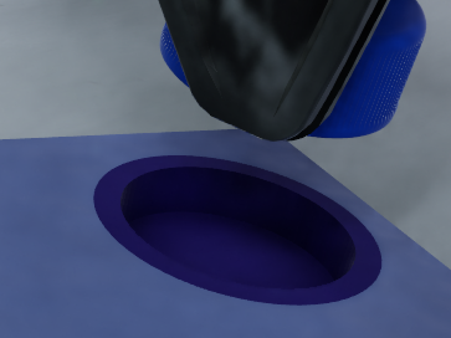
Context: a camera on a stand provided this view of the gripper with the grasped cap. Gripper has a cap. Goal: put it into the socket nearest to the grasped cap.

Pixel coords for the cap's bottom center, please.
(277, 73)

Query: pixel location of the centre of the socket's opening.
(238, 223)

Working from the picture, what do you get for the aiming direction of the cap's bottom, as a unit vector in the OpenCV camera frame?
[-0.24, 0.74, 0.62]

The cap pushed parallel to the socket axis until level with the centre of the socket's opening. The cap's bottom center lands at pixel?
(233, 230)

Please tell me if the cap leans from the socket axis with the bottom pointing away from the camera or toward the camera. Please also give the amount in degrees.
away, 5°

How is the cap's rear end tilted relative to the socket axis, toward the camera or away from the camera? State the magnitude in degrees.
toward, 5°

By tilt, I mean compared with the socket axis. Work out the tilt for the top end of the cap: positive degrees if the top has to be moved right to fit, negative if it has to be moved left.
-3°

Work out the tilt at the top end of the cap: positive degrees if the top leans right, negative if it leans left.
+3°

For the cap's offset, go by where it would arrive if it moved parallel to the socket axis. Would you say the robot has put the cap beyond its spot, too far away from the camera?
No

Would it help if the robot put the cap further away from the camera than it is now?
Yes

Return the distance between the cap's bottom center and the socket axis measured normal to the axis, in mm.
3 mm
